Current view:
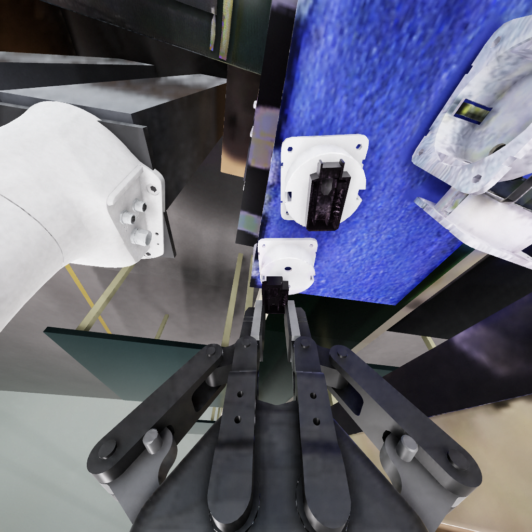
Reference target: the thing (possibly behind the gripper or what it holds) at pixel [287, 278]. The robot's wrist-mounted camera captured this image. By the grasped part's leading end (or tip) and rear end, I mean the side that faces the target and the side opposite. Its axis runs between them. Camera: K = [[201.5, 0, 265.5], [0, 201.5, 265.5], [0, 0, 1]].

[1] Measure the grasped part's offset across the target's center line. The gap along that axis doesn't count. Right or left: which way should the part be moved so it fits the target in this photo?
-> right
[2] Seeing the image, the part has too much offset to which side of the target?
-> The left
